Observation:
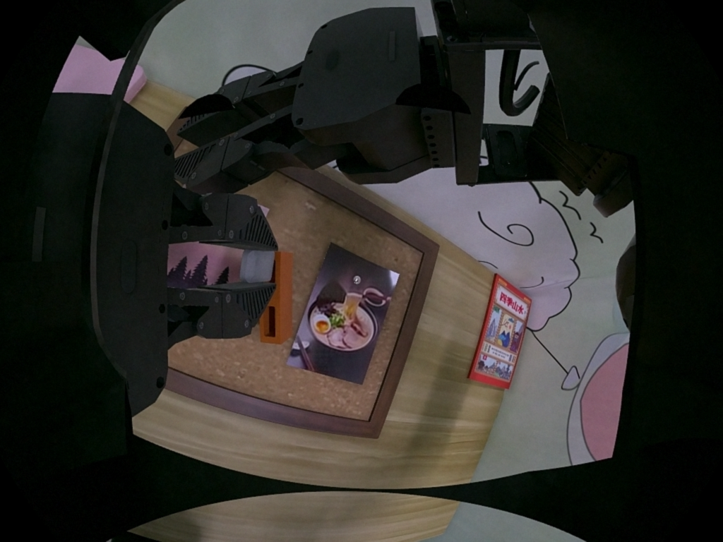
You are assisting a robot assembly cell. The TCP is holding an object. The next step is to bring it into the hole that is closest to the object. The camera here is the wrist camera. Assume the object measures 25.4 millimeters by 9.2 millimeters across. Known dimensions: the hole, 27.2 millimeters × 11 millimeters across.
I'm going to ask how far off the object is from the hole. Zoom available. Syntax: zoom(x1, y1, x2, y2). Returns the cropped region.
zoom(220, 230, 320, 330)
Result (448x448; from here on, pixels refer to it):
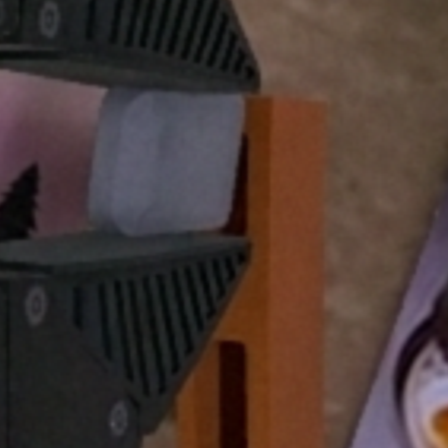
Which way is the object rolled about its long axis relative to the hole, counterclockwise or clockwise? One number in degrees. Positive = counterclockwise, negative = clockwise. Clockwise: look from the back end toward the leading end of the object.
-8
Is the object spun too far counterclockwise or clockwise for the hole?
Clockwise
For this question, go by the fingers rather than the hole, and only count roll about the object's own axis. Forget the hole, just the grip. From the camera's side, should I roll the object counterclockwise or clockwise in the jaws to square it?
counterclockwise
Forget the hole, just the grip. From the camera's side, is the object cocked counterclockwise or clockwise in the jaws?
clockwise
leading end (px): (217, 157)
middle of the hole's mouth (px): (220, 203)
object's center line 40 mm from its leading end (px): (122, 161)
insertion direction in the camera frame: [0.08, -0.02, 1.00]
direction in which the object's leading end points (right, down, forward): [0.06, -0.03, 1.00]
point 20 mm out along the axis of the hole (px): (175, 208)
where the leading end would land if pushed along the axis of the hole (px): (217, 157)
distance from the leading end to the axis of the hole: 9 mm
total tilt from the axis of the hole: 1 deg
